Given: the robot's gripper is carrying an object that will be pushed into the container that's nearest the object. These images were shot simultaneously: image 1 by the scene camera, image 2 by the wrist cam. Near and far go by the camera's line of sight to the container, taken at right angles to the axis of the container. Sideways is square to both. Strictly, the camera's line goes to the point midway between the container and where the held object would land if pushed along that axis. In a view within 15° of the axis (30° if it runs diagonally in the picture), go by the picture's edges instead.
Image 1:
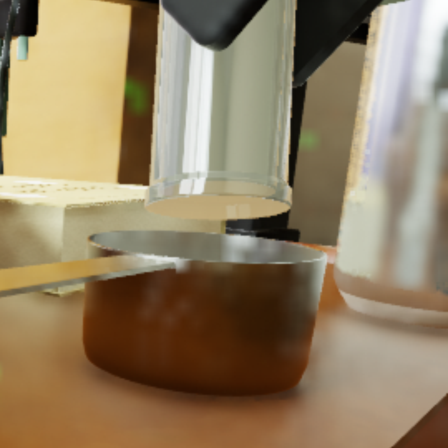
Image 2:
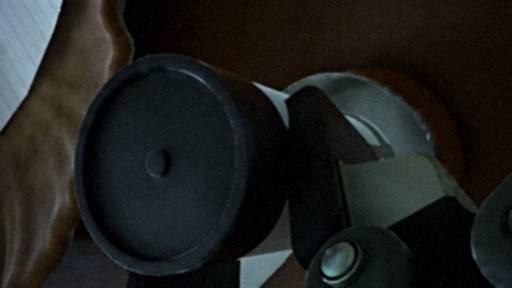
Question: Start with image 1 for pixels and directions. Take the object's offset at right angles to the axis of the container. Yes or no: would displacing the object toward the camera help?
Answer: Yes

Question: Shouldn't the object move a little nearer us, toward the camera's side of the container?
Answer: Yes

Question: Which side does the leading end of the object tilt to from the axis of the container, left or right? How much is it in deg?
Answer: Right, 3°

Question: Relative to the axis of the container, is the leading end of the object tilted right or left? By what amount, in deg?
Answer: Right, 3°

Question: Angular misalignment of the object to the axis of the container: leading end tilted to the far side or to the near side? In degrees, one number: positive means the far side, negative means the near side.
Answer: -15

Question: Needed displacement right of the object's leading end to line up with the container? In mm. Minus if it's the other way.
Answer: -2

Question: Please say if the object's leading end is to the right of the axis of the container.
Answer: Yes
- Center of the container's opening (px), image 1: (200, 244)
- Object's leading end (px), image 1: (215, 208)
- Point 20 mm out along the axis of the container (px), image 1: (209, 161)
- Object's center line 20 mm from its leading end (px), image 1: (219, 127)
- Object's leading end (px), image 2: (333, 177)
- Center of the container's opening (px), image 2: (336, 175)
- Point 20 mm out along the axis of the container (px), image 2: (301, 194)
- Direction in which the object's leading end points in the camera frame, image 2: [0.49, 0.08, 0.87]
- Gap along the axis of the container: 9 mm
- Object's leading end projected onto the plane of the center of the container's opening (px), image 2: (347, 170)
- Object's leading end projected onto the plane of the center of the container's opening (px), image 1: (211, 244)
